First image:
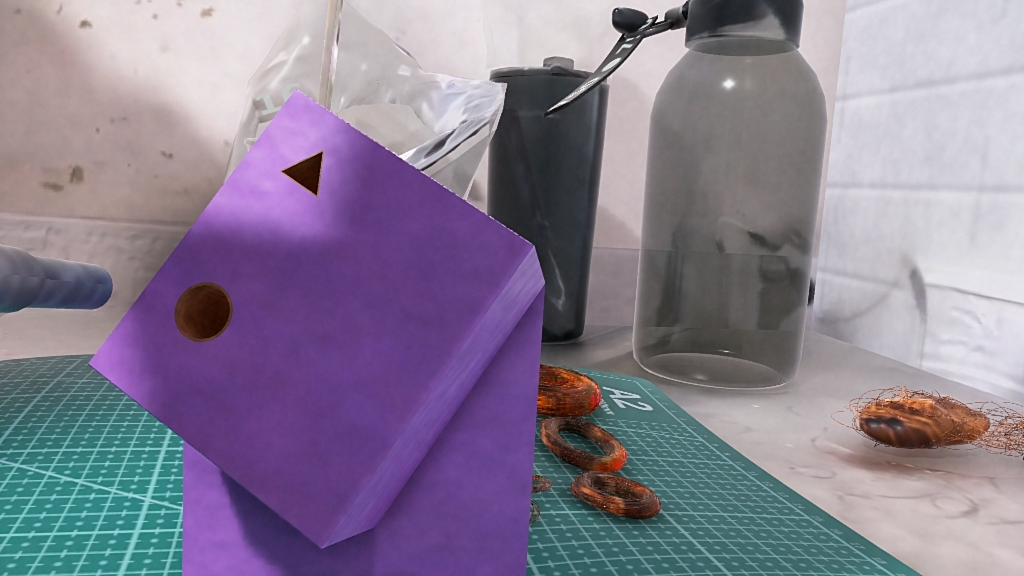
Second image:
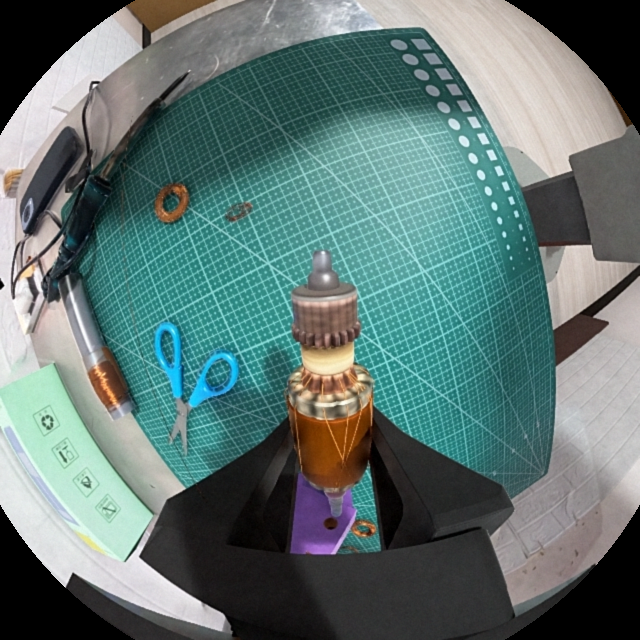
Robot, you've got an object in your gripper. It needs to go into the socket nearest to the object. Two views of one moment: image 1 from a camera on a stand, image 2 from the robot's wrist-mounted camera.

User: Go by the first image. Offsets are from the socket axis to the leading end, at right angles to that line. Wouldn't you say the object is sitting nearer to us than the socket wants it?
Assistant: No
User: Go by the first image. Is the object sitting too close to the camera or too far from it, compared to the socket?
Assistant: Too far
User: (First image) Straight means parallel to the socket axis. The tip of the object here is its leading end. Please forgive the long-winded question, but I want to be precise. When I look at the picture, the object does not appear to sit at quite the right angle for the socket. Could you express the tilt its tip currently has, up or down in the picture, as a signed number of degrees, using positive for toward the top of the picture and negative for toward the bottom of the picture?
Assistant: +7°
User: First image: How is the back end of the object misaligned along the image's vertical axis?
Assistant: Tilted down
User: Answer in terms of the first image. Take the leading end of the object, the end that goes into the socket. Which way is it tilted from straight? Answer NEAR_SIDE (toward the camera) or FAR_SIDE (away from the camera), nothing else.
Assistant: FAR_SIDE
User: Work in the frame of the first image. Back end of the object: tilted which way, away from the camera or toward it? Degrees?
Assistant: Toward the camera, 2°
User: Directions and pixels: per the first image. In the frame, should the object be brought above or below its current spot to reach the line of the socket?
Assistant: Above
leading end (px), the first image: (95, 287)
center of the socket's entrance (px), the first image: (203, 311)
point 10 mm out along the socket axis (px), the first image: (173, 302)
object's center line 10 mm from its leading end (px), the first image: (48, 283)
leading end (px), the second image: (336, 513)
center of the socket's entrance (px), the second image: (330, 523)
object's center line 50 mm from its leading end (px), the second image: (334, 472)
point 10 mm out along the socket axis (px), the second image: (330, 519)
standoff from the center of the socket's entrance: 23.9 mm
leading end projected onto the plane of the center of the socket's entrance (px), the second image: (336, 522)
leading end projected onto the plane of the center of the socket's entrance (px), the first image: (180, 313)
